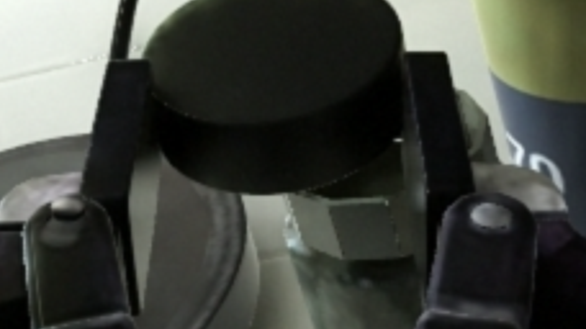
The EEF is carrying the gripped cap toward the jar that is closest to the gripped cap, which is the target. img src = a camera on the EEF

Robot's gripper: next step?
Tilt the gripped cap's upper end 4° to the left and 9° away from the viewer, pivoting on its bottom. Shift the gripped cap 14.5 mm to the right and 4.0 mm away from the viewer. Then slide it straight on.
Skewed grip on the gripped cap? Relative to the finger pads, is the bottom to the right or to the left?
right
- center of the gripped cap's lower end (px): (282, 110)
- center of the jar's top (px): (379, 139)
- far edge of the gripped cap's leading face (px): (266, 39)
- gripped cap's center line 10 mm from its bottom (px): (271, 63)
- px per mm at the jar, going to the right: 5.7
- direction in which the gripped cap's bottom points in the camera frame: [0.21, 0.85, 0.47]
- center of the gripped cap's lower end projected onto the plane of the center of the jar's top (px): (302, 173)
